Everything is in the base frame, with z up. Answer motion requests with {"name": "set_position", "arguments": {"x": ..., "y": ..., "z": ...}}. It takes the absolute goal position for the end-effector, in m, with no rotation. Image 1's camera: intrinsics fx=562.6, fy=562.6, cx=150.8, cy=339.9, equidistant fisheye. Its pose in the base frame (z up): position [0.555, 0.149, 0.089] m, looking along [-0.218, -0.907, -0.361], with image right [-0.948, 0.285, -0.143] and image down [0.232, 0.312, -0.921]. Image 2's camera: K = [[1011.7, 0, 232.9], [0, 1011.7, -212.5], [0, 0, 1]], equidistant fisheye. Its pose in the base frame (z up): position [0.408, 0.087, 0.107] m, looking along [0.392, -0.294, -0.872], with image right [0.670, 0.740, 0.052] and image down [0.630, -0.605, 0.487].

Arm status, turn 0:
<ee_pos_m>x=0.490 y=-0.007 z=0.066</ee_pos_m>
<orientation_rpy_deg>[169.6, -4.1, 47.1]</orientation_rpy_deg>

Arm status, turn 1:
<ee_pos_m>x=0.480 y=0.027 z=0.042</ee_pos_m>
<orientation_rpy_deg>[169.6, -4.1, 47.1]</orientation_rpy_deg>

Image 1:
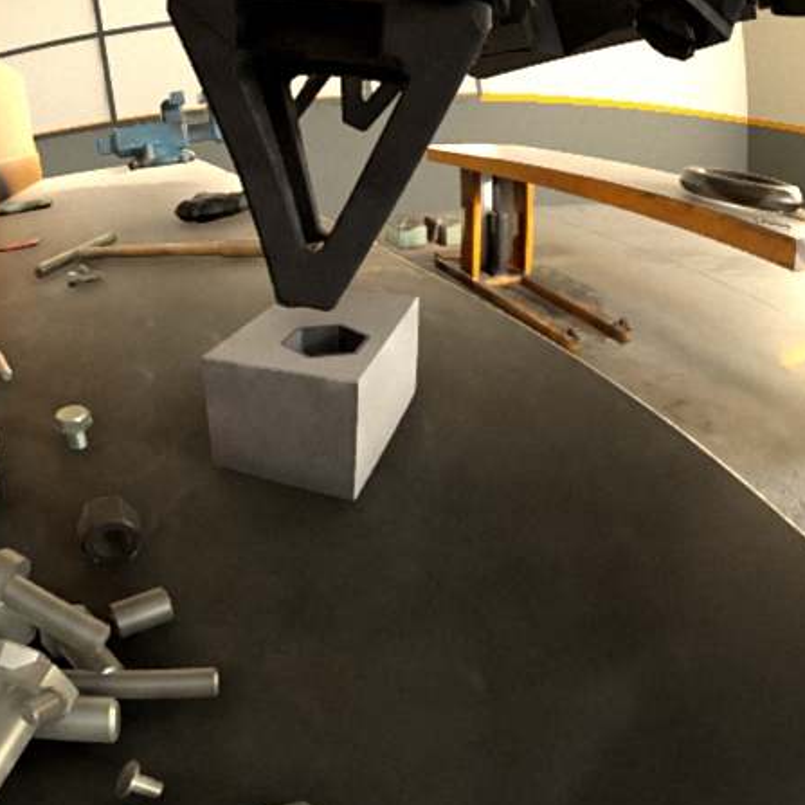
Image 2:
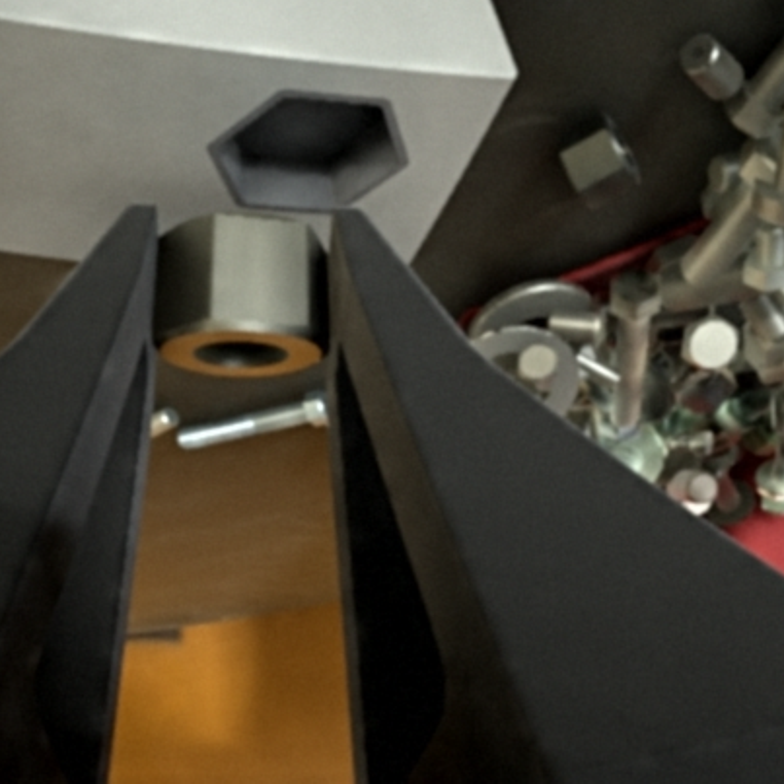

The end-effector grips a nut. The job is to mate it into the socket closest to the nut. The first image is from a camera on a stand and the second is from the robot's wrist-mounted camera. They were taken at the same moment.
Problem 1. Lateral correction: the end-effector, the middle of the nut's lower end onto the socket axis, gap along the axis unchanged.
{"name": "set_position", "arguments": {"x": 0.482, "y": 0.036, "z": 0.042}}
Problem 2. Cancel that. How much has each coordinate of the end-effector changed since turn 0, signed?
x=-0.010 y=0.034 z=-0.024
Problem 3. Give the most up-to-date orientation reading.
[169.6, -4.1, 47.1]
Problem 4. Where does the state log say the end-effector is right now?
x=0.480 y=0.027 z=0.042
